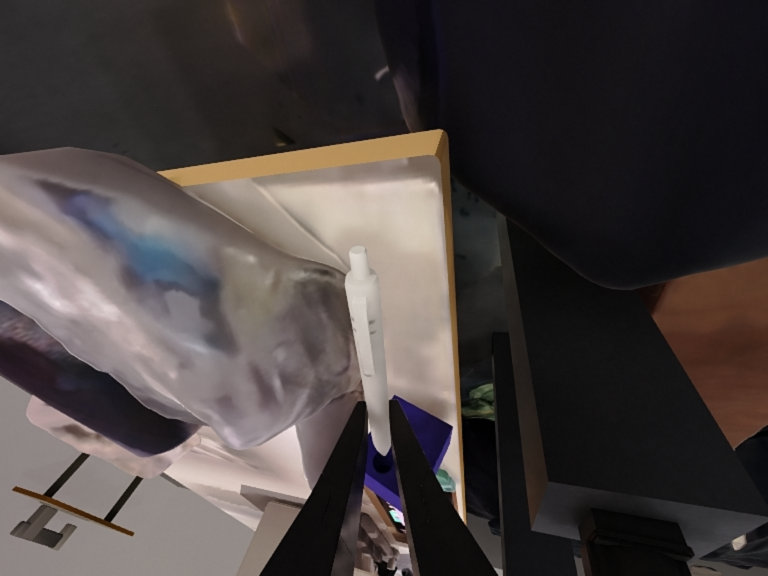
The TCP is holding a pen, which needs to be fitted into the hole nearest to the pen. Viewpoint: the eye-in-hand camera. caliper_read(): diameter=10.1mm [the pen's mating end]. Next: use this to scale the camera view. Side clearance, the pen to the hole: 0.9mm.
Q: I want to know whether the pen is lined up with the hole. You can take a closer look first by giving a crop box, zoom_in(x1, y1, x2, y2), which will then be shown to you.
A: zoom_in(340, 400, 440, 500)
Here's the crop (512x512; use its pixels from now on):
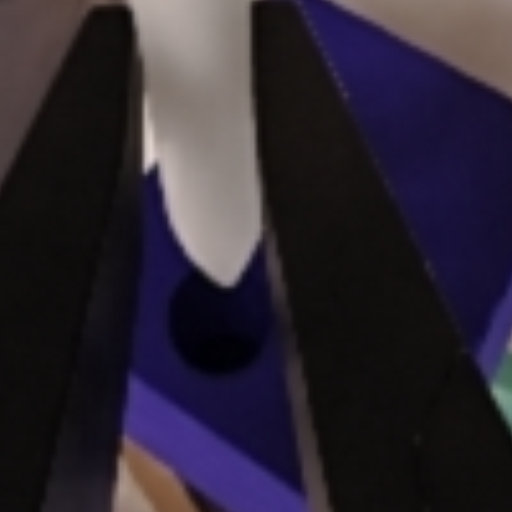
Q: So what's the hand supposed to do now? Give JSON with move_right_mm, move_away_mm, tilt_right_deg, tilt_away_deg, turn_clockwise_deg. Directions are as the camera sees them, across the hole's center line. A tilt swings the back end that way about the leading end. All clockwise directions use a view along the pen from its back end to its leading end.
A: {"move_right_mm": -1.5, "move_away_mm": -0.1, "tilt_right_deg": 0, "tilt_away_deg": 1, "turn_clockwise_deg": 0}
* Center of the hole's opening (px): (219, 317)
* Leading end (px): (227, 284)
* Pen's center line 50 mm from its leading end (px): (199, 70)
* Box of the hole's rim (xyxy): [167, 262, 270, 374]
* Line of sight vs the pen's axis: 20.2 deg
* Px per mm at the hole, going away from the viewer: 9.3
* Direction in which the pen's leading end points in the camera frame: [0.05, 0.75, 0.66]
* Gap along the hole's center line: 8.3 mm
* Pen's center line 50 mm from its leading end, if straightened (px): (196, 59)
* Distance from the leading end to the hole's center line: 1.5 mm
